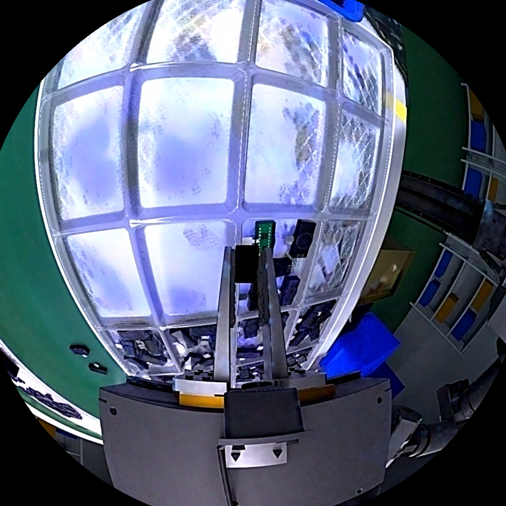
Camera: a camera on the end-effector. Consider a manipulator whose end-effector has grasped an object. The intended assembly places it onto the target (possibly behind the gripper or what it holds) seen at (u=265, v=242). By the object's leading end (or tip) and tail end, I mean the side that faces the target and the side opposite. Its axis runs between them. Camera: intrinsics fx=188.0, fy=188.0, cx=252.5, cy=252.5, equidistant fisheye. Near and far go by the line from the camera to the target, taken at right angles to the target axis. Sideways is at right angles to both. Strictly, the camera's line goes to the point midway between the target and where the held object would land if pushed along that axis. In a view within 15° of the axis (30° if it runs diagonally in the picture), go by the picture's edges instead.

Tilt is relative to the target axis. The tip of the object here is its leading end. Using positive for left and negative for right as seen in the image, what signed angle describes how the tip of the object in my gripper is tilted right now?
-16°
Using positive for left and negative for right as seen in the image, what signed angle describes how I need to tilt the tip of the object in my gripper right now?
16°
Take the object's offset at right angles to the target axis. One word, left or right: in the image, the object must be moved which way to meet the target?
right
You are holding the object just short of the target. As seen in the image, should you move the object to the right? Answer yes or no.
Yes
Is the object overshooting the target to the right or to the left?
left
